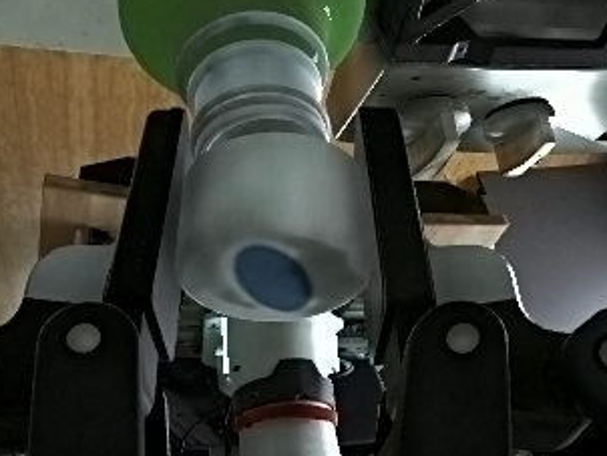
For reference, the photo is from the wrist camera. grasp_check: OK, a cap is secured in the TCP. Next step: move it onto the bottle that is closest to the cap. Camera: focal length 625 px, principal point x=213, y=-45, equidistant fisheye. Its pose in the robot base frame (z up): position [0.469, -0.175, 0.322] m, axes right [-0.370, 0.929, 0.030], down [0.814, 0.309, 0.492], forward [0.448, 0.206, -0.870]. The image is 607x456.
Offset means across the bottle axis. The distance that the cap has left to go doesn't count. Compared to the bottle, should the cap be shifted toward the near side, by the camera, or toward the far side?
Toward the far side, 8 mm.
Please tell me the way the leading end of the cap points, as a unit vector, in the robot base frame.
[-0.04, 0.09, -1.00]
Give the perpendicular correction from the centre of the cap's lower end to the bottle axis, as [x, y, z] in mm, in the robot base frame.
[7.6, 3.1, 0.0]
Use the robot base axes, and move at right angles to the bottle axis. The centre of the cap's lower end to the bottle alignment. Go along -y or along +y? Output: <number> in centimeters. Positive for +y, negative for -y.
0.3
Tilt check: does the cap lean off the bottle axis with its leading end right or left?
right
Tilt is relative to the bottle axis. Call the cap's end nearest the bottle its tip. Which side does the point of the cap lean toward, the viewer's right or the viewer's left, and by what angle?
The viewer's right, 6°
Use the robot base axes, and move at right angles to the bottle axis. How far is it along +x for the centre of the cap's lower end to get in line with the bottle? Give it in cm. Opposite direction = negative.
0.8
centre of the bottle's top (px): x=263, y=160
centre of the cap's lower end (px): x=274, y=193
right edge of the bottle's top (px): x=331, y=150
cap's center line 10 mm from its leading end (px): x=274, y=243
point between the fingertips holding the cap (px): x=274, y=146
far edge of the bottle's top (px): x=269, y=201
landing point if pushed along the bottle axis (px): x=266, y=130
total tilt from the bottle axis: 6 degrees
